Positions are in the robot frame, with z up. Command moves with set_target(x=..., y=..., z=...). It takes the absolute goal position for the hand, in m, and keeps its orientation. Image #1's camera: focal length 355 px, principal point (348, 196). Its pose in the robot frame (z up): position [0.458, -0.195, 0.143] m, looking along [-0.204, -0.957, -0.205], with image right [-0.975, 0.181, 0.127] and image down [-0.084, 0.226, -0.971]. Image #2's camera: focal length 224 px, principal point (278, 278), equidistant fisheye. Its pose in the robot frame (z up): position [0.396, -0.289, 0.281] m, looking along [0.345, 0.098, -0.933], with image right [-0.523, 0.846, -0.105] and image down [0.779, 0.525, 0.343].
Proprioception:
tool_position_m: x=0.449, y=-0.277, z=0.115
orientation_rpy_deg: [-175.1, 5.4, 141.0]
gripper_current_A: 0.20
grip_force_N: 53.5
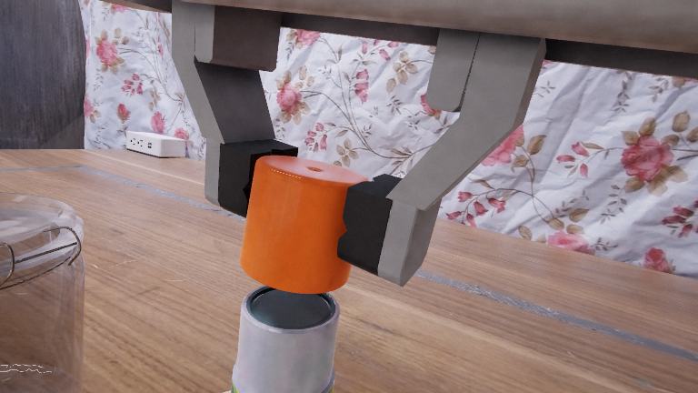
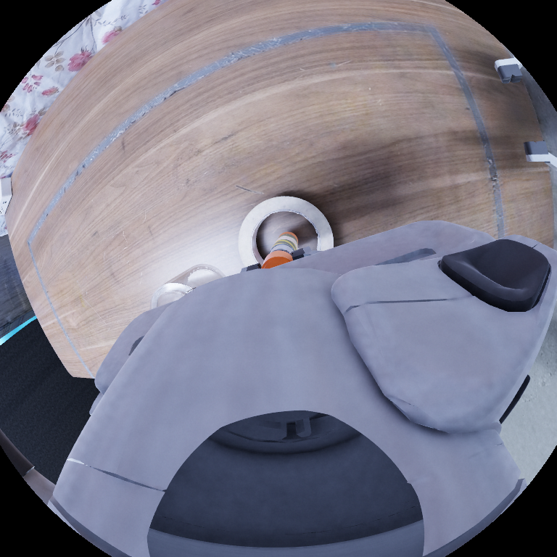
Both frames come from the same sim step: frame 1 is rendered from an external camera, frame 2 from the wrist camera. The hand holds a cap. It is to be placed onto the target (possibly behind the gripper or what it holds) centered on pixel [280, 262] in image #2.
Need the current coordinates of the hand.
x=0.449, y=-0.277, z=0.115
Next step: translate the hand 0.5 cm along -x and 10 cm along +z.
set_target(x=0.444, y=-0.277, z=0.215)
